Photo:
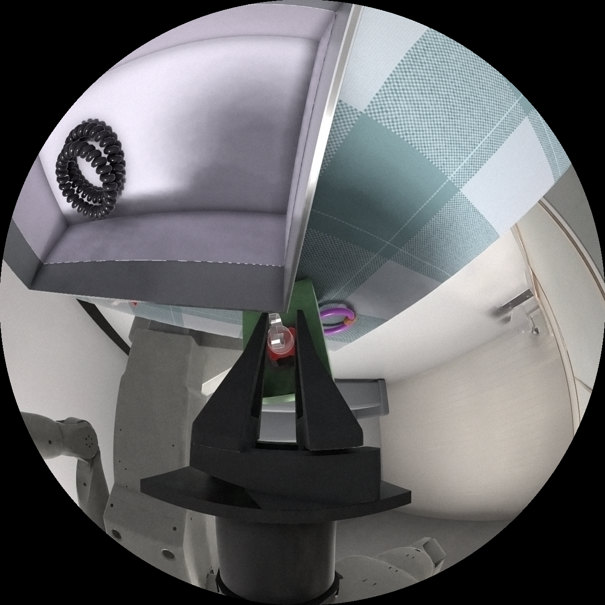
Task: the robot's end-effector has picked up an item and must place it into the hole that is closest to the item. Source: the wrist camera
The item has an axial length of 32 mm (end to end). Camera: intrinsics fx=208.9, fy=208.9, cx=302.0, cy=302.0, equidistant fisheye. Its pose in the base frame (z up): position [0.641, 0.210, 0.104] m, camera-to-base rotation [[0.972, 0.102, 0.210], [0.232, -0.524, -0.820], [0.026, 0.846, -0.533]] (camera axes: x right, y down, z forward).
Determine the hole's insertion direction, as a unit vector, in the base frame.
[0.43, -0.90, 0.00]
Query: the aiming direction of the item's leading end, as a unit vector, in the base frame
[0.29, -0.96, -0.04]
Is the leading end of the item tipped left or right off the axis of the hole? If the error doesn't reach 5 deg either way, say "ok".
left
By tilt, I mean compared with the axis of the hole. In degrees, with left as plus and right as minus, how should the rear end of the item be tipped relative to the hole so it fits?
+9°
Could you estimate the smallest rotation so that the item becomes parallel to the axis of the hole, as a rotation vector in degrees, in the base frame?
[-2, -1, 9]
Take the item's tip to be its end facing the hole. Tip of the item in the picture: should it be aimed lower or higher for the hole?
lower
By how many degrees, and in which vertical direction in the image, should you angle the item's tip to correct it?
2° down
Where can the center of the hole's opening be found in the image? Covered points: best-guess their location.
(284, 345)
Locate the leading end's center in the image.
(281, 343)
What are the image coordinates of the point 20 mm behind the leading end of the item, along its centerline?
(276, 332)
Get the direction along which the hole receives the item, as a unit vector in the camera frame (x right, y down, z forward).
[0.21, 0.52, 0.83]
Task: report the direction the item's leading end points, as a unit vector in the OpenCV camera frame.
[0.06, 0.49, 0.87]
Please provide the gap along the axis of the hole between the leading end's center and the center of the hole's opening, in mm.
4 mm
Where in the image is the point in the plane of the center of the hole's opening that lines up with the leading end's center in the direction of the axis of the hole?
(283, 345)
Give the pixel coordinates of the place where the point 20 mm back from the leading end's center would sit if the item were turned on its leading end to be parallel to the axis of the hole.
(271, 331)
